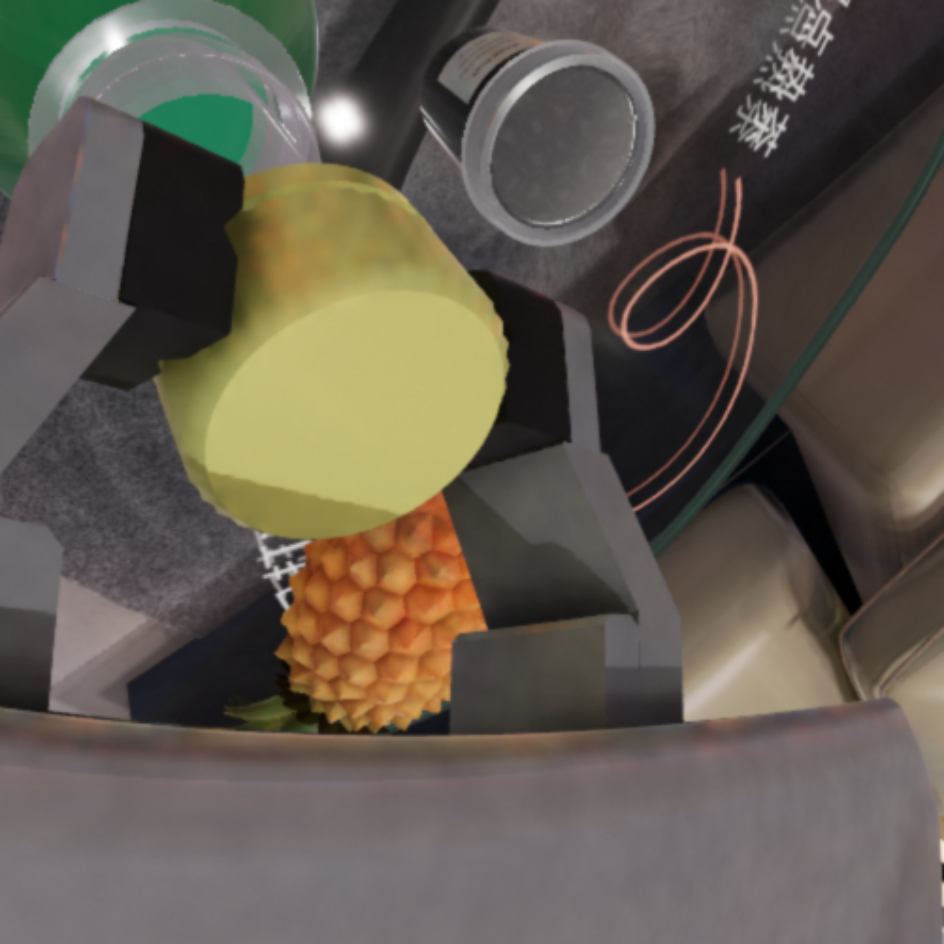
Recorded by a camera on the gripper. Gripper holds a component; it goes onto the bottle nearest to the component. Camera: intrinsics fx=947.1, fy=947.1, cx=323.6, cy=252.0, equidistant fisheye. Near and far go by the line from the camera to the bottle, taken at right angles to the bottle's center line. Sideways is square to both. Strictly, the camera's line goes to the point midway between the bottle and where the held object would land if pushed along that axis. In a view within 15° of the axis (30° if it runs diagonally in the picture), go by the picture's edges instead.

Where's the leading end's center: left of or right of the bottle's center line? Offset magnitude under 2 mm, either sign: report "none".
Right

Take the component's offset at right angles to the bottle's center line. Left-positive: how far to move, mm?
3 mm

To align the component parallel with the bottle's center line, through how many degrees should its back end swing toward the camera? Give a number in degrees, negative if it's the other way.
4

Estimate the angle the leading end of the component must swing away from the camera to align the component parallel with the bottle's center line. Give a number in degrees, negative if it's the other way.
4

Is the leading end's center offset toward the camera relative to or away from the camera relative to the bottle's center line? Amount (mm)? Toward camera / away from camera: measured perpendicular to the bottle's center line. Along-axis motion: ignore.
13 mm away

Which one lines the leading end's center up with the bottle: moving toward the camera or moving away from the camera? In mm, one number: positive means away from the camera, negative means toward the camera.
-13
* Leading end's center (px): [291, 304]
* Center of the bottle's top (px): [201, 200]
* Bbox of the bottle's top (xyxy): [71, 75, 324, 313]
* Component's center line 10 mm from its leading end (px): [324, 363]
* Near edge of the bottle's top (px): [142, 89]
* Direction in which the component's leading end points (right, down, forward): [-0.33, -0.49, 0.81]
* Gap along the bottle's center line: 5 mm
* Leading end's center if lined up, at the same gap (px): [211, 220]
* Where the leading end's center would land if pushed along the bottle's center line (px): [278, 281]
